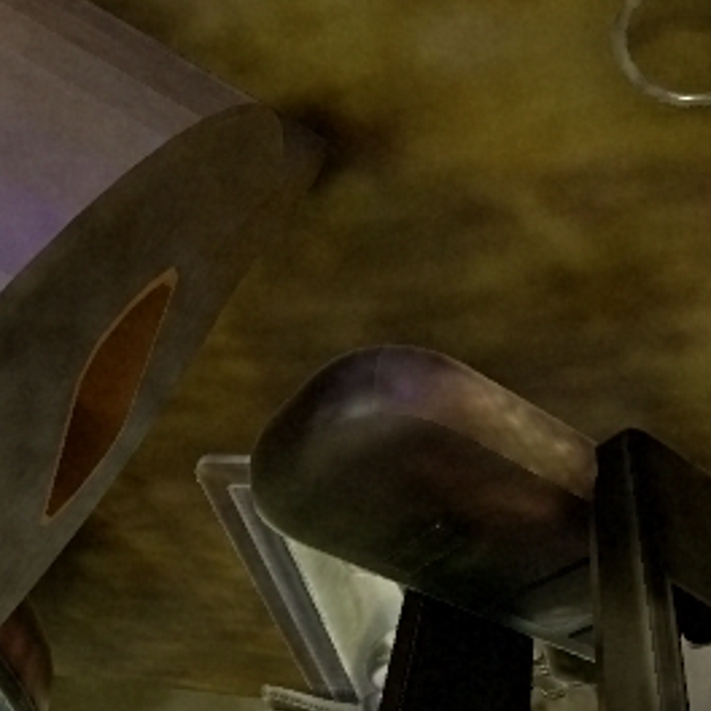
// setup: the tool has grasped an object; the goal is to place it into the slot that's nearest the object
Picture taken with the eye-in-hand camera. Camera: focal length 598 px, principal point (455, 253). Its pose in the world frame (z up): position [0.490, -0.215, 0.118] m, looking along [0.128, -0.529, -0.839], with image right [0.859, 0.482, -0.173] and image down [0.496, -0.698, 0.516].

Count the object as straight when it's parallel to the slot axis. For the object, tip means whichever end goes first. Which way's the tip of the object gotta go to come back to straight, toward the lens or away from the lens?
Away
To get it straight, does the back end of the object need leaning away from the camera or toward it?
Toward the camera
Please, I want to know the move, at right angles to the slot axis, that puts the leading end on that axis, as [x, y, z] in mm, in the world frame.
[0.0, -11.6, 1.7]
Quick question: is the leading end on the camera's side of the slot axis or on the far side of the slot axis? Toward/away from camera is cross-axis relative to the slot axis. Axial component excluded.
Camera's side
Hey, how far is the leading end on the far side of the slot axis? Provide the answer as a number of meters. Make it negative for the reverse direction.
-0.009
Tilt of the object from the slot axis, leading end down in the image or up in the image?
Down
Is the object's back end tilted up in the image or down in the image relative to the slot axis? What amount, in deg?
Up, 2°
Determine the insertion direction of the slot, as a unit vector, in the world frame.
[-1.00, 0.00, 0.00]
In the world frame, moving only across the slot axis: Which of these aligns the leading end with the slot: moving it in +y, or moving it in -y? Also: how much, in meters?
-y, 0.012 m
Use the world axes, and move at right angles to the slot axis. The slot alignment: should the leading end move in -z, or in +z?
+z
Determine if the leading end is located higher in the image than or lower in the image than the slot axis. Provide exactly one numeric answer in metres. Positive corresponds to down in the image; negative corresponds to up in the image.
-0.008
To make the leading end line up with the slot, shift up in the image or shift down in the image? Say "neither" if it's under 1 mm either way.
Down
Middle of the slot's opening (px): (107, 405)
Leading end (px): (281, 414)
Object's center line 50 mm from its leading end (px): (578, 556)
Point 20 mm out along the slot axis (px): (253, 478)
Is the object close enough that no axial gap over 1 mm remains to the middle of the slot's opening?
No
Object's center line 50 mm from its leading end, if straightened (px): (627, 592)
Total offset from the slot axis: 0.012 m
